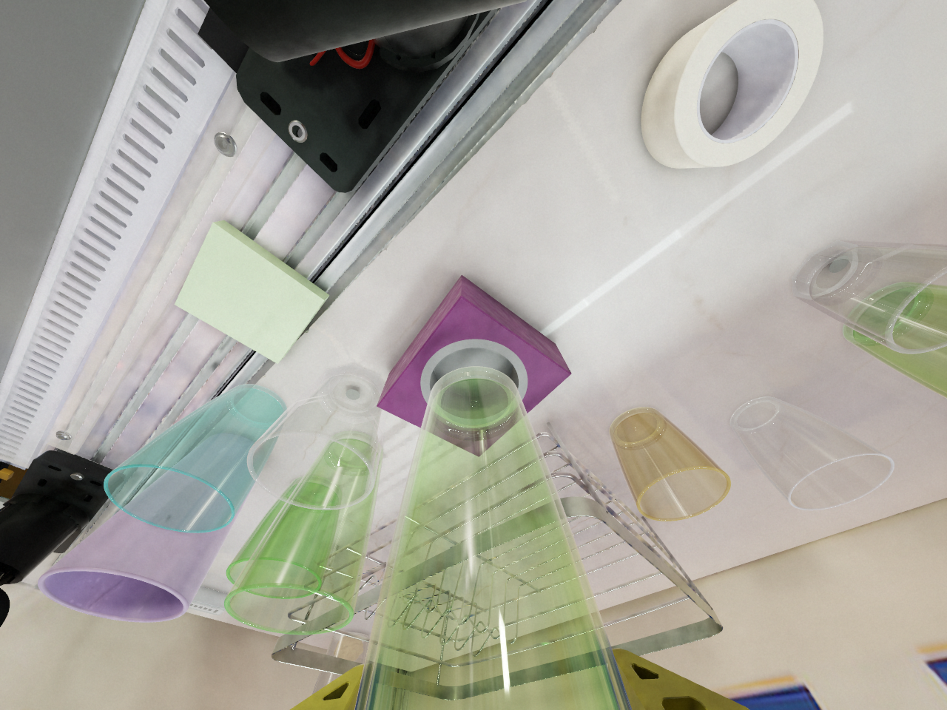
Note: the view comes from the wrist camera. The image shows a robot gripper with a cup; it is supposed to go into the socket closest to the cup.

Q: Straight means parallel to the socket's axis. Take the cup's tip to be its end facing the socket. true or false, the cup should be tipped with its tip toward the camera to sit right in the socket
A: false

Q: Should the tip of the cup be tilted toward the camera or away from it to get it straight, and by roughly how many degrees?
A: Away from the camera, 5°

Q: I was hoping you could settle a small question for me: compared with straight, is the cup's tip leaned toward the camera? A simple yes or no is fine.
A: Yes

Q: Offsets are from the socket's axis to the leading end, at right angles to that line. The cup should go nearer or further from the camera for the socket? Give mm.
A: Further, 6 mm.

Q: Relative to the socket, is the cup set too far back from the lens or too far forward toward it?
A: Too far forward toward the lens, 6 mm.

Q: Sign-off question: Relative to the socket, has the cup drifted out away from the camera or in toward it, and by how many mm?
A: In toward the camera, 6 mm
